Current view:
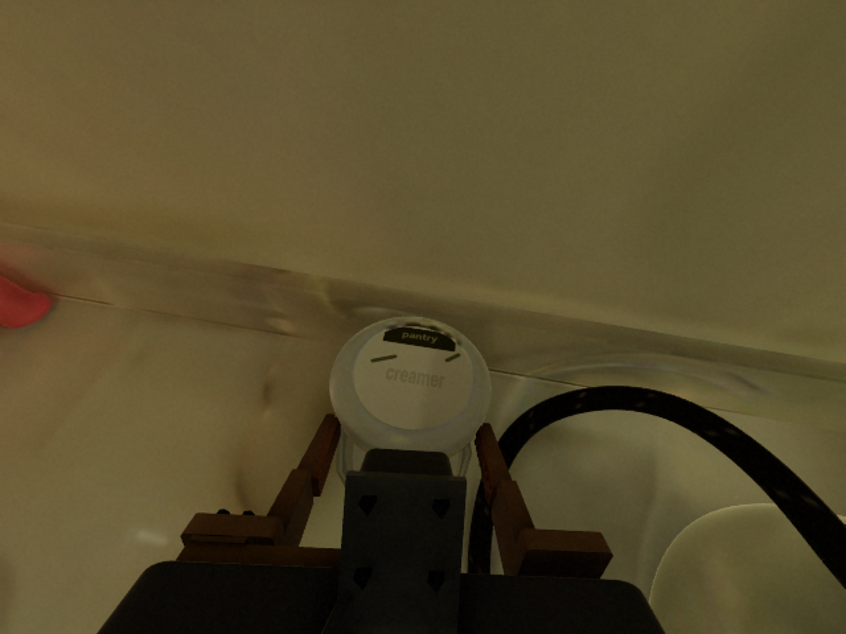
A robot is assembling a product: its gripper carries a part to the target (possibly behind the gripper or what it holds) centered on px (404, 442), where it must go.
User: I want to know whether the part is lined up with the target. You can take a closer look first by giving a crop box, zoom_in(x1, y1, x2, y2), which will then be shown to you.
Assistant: zoom_in(210, 200, 620, 610)
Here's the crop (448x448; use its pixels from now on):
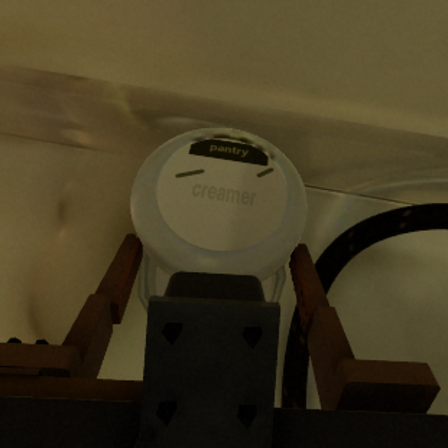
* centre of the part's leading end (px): [220, 204]
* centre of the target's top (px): [212, 265]
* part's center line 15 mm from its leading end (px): [221, 190]
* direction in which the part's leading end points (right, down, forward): [-0.07, 0.67, 0.74]
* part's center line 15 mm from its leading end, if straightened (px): [221, 195]
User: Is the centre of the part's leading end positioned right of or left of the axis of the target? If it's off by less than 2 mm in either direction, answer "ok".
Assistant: right
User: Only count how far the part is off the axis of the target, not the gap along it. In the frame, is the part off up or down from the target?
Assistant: up
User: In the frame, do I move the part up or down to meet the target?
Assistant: down
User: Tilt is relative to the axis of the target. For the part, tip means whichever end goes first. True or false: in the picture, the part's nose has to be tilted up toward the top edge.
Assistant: True
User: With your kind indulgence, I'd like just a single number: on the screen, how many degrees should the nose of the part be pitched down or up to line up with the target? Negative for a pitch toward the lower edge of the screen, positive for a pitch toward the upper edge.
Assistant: +11°
